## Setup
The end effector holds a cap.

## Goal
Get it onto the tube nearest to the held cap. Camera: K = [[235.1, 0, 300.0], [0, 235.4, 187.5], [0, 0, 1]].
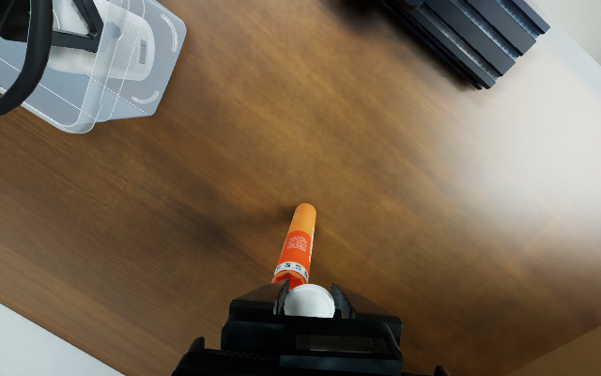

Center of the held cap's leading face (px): [309, 304]
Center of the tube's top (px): [288, 288]
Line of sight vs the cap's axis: 43°
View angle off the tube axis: 43°
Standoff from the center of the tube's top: 15 mm
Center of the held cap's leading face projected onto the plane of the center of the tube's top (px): [310, 288]
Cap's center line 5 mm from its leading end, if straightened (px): [308, 310]

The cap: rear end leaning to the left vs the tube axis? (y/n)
No

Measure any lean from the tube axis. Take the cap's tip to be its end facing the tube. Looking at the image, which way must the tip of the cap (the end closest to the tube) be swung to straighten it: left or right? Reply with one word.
right

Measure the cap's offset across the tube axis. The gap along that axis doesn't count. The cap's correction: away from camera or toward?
Away from the camera.

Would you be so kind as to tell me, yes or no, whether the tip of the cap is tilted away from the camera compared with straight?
Yes

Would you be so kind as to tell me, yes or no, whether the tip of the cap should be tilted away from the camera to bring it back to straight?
No
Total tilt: 5°
